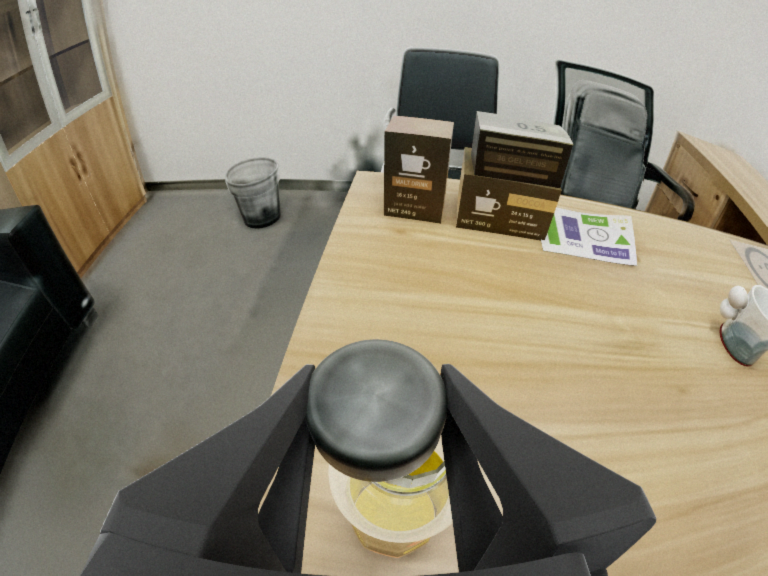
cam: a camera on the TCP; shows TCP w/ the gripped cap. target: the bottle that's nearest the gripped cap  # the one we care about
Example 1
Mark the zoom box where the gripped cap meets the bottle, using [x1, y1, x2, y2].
[240, 246, 570, 576]
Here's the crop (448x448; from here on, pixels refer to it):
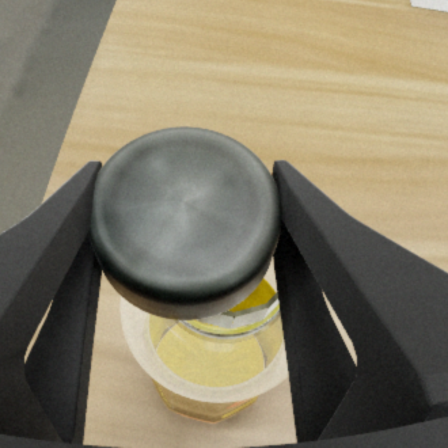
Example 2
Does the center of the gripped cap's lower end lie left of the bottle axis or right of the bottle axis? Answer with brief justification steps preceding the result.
Lower end at (184, 235), bottle at (232, 253)
Gap along the axis ≈ 19.1 mm
Pushed straight on, it lands at (185, 262)
Its miss has a component of 46.2 px left
Scale that way ≈ 3.74 px/mm
Offset = 46.2 / 3.74 = 12.4 mm
Final answer: Left
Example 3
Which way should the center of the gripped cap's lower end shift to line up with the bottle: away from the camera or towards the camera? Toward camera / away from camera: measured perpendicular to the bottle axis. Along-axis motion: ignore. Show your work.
Lower end at (184, 235), bottle at (232, 253)
Gap along the axis ≈ 19.1 mm
Pushed straight on, it lands at (185, 262)
Its miss has a component of 13.0 px towards the camera
Scale that way ≈ 3.41 px/mm
Offset = 13.0 / 3.41 = 3.8 mm
Final answer: Away
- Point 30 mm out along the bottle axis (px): (242, 204)
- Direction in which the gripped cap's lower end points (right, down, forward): [0.00, 0.68, 0.73]
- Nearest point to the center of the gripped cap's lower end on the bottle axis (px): (238, 224)
